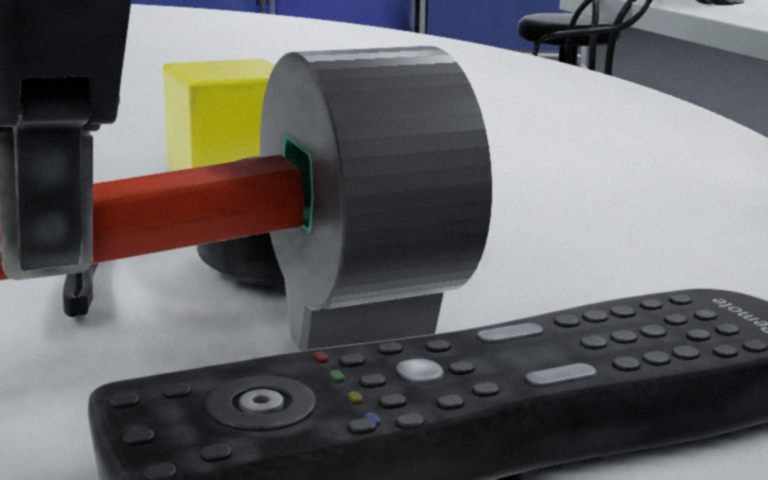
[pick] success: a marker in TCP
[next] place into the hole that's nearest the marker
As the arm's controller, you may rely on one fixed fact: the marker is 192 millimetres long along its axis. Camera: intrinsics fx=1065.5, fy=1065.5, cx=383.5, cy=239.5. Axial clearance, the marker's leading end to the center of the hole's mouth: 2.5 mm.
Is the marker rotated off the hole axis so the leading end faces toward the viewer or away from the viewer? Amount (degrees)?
Toward, 0.6°
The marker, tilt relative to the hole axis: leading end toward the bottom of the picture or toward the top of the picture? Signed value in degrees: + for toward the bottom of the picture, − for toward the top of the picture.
-3.8
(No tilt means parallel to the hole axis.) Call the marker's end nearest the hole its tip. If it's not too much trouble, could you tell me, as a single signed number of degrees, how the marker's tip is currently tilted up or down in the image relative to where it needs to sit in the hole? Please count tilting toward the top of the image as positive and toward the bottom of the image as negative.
+3.8°
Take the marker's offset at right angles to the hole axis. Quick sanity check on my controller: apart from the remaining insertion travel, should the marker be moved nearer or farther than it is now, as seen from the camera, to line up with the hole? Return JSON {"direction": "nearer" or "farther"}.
{"direction": "farther"}
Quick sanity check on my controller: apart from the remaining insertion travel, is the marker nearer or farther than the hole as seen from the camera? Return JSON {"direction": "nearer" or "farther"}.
{"direction": "nearer"}
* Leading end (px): (292, 189)
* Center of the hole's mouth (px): (297, 182)
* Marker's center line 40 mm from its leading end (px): (151, 213)
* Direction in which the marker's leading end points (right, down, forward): [0.91, -0.18, 0.37]
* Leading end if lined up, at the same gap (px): (288, 183)
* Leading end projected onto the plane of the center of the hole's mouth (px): (300, 188)
